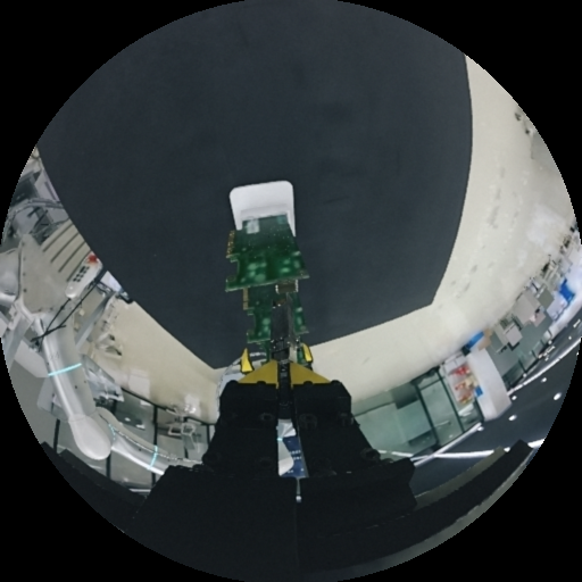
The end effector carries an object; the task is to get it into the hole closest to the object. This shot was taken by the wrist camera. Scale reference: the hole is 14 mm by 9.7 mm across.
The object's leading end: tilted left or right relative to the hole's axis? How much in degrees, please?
right, 7 degrees

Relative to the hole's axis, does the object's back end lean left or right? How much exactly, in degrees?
left, 7 degrees

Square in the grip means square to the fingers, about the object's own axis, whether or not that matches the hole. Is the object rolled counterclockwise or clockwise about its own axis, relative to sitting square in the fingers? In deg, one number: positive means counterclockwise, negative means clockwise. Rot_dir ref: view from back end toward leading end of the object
+31

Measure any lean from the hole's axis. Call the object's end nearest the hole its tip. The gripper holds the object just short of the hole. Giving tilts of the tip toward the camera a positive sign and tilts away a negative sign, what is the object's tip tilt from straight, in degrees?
-5°

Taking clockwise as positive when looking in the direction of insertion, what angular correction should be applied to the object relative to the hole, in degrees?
24°

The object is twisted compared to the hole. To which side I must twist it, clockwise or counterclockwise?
Clockwise

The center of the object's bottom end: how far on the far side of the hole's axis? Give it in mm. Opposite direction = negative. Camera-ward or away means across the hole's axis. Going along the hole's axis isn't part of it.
+5.2

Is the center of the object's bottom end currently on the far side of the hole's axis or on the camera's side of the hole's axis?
far side

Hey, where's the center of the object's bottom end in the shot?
[282, 298]

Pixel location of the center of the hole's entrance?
[286, 288]

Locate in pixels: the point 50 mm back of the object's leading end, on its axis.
[283, 356]

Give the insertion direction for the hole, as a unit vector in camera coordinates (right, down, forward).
[-0.17, -0.69, 0.70]

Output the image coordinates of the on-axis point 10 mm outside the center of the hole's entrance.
[288, 297]

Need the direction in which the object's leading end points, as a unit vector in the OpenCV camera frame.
[-0.04, -0.64, 0.77]

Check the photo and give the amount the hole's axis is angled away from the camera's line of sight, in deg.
44 degrees

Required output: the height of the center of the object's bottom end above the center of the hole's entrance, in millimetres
4.8 mm

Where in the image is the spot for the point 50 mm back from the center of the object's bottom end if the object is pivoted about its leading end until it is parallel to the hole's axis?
[293, 358]

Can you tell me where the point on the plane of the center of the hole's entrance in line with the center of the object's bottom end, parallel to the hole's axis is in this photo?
[281, 294]
